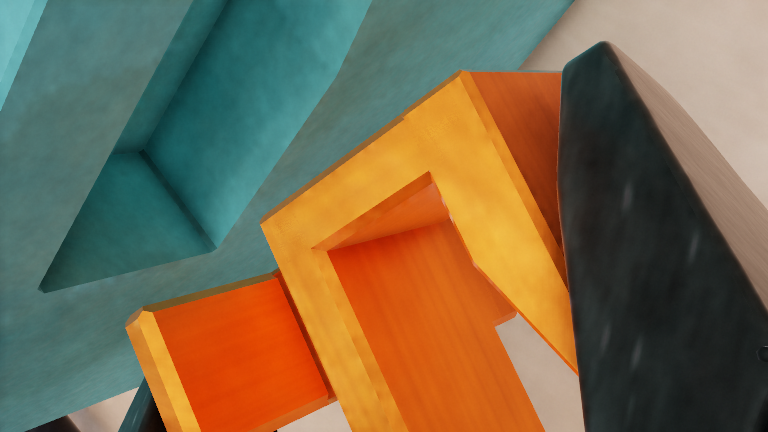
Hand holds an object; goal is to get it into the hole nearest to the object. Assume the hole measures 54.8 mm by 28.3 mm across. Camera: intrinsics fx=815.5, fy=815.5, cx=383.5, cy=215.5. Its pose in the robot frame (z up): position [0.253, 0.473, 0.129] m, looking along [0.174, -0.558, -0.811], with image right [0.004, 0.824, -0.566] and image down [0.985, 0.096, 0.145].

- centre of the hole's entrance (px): (231, 115)
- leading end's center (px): (341, 202)
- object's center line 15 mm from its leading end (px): (404, 336)
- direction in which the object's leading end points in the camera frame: [-0.42, -0.89, 0.17]
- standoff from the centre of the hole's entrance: 16.9 mm
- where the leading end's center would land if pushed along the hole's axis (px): (249, 90)
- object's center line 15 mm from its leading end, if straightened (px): (434, 314)
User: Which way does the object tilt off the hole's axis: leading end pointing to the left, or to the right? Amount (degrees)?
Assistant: 14° right
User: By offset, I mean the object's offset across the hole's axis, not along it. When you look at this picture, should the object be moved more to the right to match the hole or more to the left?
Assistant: left
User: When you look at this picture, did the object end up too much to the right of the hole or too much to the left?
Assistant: right
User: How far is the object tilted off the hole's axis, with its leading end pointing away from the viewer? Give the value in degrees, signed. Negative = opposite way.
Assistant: -8
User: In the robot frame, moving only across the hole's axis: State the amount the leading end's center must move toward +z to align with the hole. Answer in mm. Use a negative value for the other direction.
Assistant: 0.3
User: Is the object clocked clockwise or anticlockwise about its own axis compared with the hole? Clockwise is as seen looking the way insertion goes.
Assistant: anticlockwise
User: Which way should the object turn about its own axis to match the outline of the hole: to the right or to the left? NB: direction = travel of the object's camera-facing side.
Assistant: right
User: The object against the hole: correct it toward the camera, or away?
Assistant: away
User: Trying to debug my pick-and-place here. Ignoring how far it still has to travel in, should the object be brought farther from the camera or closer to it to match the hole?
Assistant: Farther
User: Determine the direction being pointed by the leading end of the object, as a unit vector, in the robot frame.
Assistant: [-0.85, -0.53, -0.03]
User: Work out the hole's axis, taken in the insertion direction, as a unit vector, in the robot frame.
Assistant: [-0.67, -0.74, 0.00]
